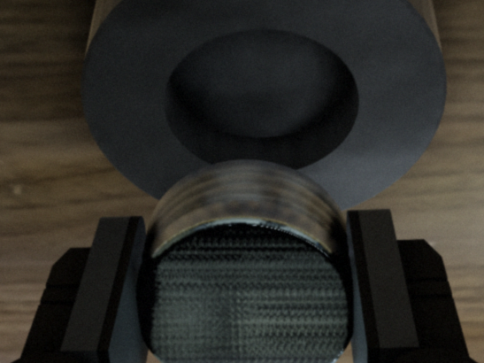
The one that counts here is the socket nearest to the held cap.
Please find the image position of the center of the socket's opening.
(260, 106)
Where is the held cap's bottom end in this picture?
(247, 248)
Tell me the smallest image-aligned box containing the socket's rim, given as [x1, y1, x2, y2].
[164, 28, 358, 174]
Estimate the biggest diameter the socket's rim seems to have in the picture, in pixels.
195 px
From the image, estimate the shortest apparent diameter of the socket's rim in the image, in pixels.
145 px
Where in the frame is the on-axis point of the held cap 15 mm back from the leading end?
(244, 301)
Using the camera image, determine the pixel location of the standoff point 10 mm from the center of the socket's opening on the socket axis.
(260, 143)
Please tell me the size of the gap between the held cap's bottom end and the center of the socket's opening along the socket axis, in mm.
31 mm
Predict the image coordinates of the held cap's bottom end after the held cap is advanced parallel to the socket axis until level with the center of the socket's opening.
(249, 125)
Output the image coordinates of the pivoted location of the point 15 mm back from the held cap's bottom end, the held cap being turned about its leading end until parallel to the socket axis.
(245, 319)
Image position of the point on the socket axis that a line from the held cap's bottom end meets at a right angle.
(259, 230)
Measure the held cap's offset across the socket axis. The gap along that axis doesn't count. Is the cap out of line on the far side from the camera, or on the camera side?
On the far side from the camera, 5 mm.
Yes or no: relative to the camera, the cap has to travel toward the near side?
Yes
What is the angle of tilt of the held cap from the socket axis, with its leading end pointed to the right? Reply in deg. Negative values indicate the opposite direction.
1
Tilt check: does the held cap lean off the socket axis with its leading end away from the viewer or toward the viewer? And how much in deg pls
away, 16°
